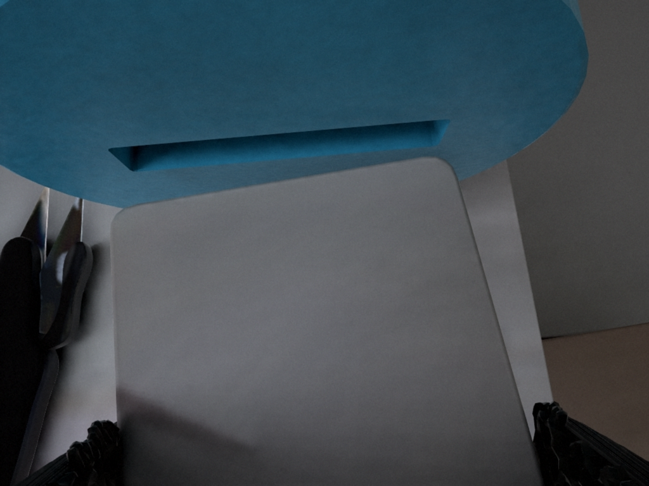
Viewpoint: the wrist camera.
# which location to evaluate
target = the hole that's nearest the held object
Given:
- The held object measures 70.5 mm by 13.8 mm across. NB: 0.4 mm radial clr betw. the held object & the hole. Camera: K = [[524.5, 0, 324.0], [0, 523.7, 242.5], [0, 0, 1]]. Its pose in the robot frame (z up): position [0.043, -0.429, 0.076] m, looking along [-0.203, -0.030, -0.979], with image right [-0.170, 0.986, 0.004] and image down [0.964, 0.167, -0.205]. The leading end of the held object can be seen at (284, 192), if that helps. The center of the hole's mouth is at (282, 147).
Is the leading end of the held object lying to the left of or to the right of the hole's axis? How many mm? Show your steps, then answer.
Leading end at (284, 192), hole at (282, 147)
Gap along the axis ≈ 10.4 mm
Pushed straight in, it lands at (281, 146)
Its miss has a component of 1.1 px to the left
Scale that way ≈ 4.59 px/mm
Offset = 1.1 / 4.59 = 0.2 mm
Final answer: Left, 0.2 mm
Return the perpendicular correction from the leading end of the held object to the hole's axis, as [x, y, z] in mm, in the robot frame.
[-0.1, 0.2, -0.3]
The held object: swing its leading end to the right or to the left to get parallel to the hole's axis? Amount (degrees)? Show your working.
Leading end at (284, 192)
50 mm back along its center line: (323, 437)
If it were straight, that would be at (301, 437)
The difference has a component of 20.9 px to the right
At about 5.31 px/mm, that's 20.9 / 5.31 = 3.9 mm
Its rear end leans asin(3.9 / 50) = 4° that way, so its leading end points to the left
Final answer: Right, 4 deg
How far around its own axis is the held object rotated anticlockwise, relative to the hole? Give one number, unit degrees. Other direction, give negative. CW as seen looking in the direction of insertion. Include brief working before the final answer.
Across its leading end, its midline runs from (127, 218) to (438, 166)
Matched to the hole, that would run from (127, 218) to (438, 165)
So it's rolled about 0°
Final answer: 0
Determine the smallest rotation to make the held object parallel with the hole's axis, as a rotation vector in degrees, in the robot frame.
[-2, 7, -5]
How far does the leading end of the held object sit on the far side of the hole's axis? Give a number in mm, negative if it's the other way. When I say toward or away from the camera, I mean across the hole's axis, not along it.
-0.3
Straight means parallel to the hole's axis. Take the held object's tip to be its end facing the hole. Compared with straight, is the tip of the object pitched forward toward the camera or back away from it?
The tip is pitched back away from the camera.
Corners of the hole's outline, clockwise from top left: (105, 148), (451, 118), (438, 145), (132, 172)
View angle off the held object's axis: 65 deg
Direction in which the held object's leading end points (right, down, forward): [-0.17, -0.93, 0.33]
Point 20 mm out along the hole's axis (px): (288, 235)
